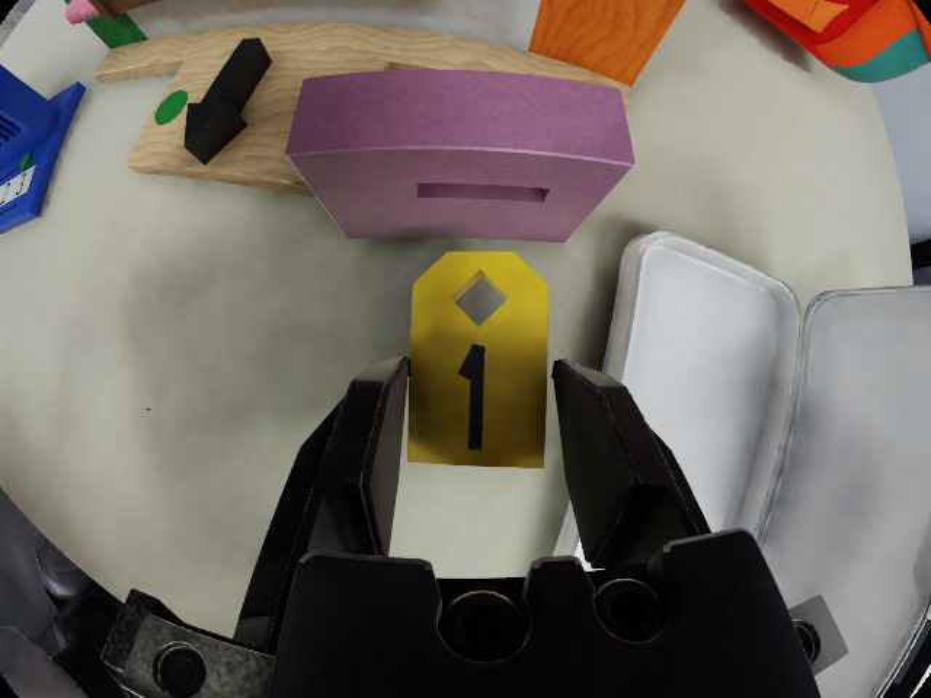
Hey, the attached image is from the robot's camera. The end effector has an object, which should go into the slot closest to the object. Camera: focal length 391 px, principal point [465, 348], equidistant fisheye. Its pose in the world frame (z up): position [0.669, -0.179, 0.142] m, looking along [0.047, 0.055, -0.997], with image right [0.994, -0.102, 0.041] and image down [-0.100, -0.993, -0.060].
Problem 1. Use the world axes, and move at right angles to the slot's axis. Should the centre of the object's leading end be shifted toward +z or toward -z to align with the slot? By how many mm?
+z, 2.8 mm
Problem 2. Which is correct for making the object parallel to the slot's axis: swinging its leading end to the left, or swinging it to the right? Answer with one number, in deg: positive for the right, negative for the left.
-1
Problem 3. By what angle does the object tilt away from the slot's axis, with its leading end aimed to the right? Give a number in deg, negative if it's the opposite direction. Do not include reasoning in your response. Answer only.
1
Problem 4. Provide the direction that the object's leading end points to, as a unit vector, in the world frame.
[0.13, 0.99, -0.01]
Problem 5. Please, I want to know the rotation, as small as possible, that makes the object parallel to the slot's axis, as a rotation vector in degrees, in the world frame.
[1, 0, 1]
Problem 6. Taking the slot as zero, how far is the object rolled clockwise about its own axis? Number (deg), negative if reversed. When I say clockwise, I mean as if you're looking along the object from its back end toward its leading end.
-9
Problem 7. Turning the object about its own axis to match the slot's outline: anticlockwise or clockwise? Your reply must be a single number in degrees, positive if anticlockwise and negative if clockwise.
-9
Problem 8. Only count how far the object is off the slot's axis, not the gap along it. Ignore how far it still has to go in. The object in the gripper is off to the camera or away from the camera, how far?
Away from the camera, 2.8 mm.
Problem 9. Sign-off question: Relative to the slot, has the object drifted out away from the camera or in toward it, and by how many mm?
Out away from the camera, 2.8 mm
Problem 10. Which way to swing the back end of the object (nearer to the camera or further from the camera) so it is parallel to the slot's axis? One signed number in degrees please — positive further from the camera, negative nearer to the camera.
1
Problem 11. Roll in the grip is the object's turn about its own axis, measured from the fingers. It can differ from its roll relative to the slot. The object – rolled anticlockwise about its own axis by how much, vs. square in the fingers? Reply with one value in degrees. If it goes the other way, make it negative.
9
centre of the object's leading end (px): [481, 255]
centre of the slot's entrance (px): [482, 191]
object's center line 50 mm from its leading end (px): [476, 437]
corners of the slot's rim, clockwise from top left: [414, 183], [550, 188], [542, 202], [417, 197]
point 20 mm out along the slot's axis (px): [482, 258]
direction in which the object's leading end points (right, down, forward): [0.03, -1.00, 0.07]
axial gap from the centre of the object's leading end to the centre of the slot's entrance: 18.2 mm
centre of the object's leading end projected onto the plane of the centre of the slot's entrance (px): [481, 196]
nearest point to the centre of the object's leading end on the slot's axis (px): [482, 252]
